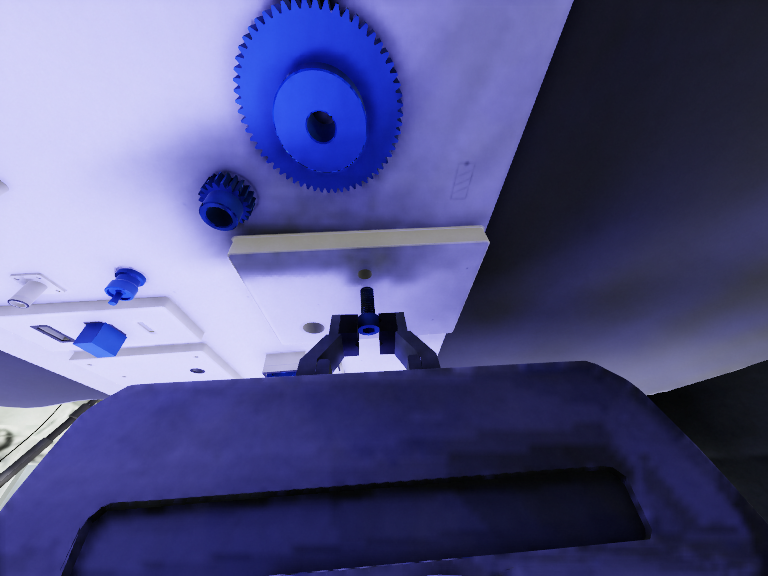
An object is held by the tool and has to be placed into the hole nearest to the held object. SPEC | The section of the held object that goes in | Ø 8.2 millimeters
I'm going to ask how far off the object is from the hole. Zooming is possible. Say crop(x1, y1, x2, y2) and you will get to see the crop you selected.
crop(300, 250, 400, 350)
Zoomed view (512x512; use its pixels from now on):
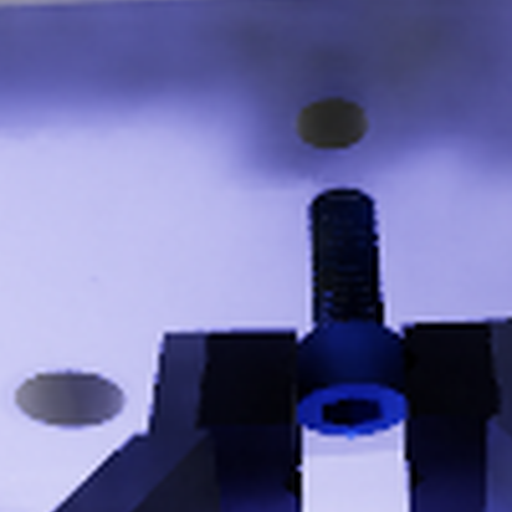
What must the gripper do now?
Swing the object's tail end 4.3° toward the viewer, pivoting on its leading end. Move the object 0.7 mm to the left and 4.4 mm toward the viewer. Then guide it straight in.
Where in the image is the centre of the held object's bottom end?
(342, 204)
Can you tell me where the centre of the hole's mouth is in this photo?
(332, 125)
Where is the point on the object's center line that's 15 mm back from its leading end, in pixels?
(346, 310)
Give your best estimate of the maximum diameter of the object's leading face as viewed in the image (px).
68
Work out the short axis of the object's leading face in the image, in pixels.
39
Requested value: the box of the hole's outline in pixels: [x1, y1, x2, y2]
[295, 99, 368, 149]
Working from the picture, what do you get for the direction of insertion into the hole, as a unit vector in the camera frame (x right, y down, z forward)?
[-0.09, -0.76, 0.64]
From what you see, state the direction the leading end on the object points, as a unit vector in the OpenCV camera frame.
[-0.07, -0.81, 0.58]
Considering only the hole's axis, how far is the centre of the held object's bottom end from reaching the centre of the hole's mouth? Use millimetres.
9.2 mm
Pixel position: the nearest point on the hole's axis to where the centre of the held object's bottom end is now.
(335, 181)
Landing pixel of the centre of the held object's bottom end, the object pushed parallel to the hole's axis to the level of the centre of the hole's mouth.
(338, 148)
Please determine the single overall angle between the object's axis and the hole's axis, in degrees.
4.3
